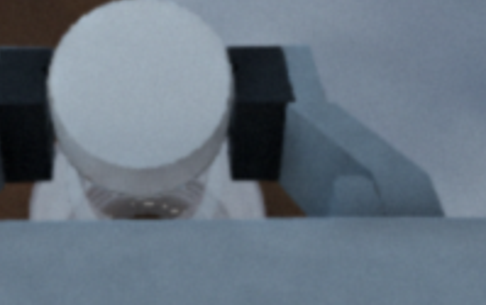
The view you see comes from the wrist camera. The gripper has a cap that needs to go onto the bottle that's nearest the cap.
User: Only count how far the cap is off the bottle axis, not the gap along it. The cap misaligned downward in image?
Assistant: No

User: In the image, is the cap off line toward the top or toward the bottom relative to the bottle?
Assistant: Toward the top
